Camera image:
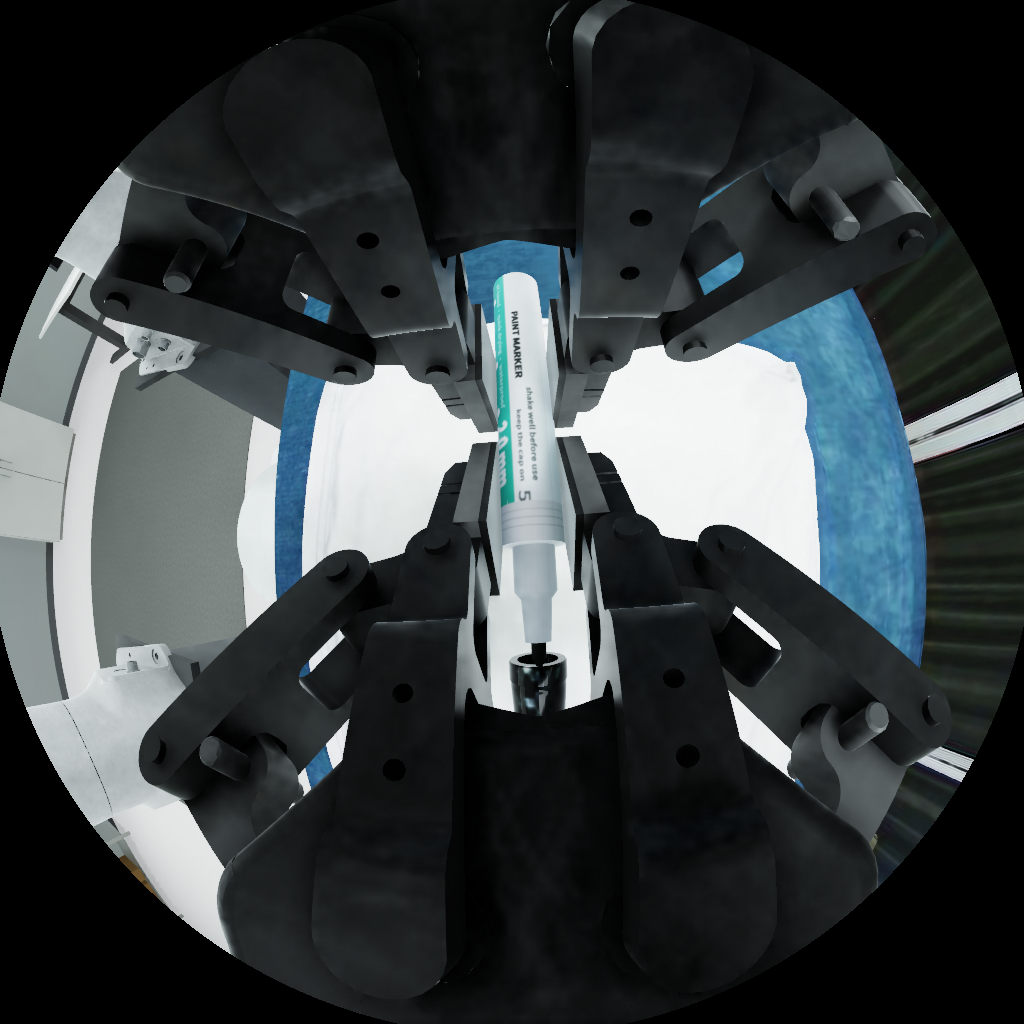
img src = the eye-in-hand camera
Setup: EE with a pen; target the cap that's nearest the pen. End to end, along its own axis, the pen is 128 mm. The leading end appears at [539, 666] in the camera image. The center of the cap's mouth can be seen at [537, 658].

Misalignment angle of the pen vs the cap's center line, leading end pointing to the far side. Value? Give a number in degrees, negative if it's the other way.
-6

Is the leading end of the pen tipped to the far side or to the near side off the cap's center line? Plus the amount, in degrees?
near side, 6°

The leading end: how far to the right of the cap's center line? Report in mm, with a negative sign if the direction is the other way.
0

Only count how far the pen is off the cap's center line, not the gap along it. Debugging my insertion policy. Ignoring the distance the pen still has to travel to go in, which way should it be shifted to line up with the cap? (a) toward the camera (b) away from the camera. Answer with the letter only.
b

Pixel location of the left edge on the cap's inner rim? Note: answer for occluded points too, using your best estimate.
[517, 659]

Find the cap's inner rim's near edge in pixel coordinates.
[537, 664]

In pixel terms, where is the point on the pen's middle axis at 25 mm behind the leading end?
[534, 570]

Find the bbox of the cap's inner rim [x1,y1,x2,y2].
[517, 653, 558, 664]

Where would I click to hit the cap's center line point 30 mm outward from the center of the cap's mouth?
[532, 553]

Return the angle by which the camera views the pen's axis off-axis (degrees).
79°

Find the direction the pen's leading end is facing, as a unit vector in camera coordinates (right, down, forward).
[0.05, 0.97, -0.24]

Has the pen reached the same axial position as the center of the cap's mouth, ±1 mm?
yes

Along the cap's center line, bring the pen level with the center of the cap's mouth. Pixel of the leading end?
[539, 668]

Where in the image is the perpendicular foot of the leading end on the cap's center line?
[537, 656]
